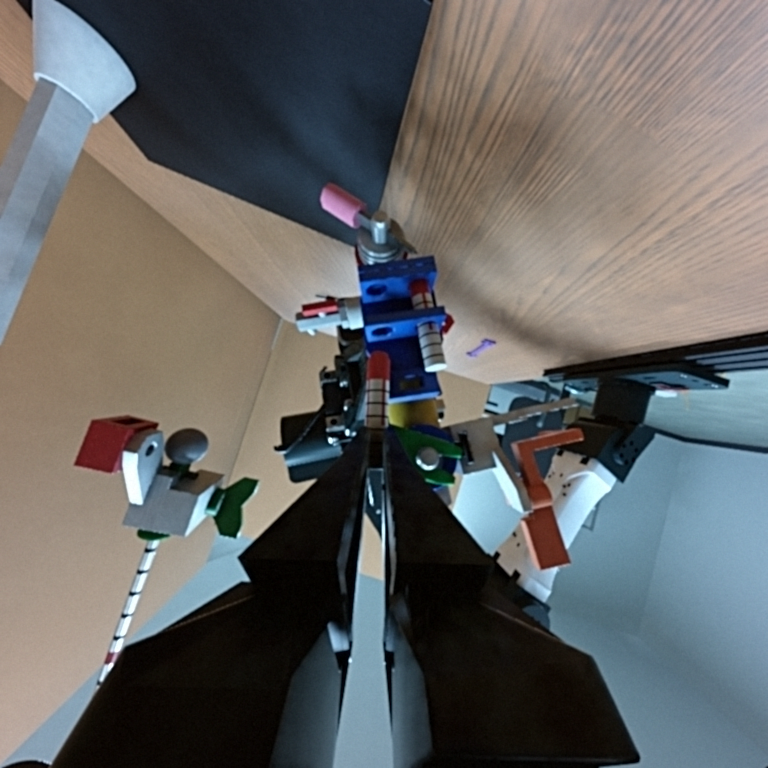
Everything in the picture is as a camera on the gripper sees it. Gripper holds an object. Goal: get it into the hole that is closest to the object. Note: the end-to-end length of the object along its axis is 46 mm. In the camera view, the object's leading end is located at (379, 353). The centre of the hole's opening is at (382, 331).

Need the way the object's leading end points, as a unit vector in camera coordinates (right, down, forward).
[0.03, -0.98, 0.21]
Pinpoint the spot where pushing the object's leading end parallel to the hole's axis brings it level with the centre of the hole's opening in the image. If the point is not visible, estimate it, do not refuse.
(374, 327)
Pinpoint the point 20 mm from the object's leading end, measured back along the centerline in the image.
(377, 401)
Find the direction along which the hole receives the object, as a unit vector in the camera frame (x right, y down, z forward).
[-0.15, -0.97, 0.21]
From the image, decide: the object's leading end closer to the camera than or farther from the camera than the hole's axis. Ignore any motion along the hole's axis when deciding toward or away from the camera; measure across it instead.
closer
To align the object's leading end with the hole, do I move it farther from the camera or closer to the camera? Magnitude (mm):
6 mm farther
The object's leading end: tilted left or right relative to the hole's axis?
right
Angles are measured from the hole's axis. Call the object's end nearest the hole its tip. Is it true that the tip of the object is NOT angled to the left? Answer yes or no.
yes
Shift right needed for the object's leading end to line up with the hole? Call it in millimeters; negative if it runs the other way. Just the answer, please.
3
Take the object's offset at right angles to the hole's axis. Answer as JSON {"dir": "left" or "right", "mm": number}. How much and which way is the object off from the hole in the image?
{"dir": "left", "mm": 3}
